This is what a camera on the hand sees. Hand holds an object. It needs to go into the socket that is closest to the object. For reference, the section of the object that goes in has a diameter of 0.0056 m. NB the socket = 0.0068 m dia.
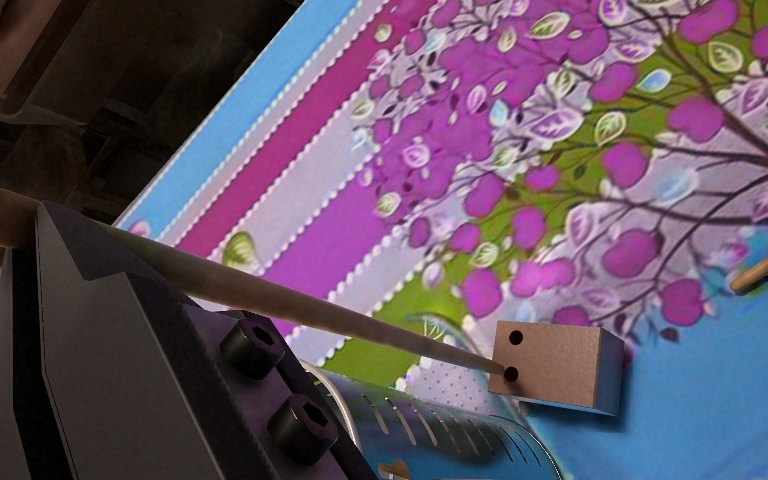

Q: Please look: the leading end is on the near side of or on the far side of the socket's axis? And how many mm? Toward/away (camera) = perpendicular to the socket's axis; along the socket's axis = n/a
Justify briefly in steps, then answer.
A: Leading end at (500,370), socket at (511,374)
Gap along the axis ≈ 3.6 mm
Pushed straight in, it lands at (504,371)
Its miss has a component of 7.0 px to the far side
Scale that way ≈ 2.09 px/mm
Offset = 7.0 / 2.09 = 3.3 mm
So: 3.3 mm to the far side

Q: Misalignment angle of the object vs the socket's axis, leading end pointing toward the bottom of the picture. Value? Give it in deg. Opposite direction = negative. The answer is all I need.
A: -1

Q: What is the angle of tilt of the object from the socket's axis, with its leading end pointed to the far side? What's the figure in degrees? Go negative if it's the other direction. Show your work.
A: If it were straight, the object would be seen about 29° from end-on
It's seen about 17° from end-on
Its tail end leans 29 - 17 = 12° to the near side, so its leading end points to the far side
So: 12

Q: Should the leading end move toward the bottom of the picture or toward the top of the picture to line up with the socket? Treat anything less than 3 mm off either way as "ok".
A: ok
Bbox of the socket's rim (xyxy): [504, 366, 518, 382]
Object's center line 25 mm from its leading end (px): (482,364)
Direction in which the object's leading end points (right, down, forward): [0.46, 0.27, 0.85]
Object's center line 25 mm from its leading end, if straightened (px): (472,360)
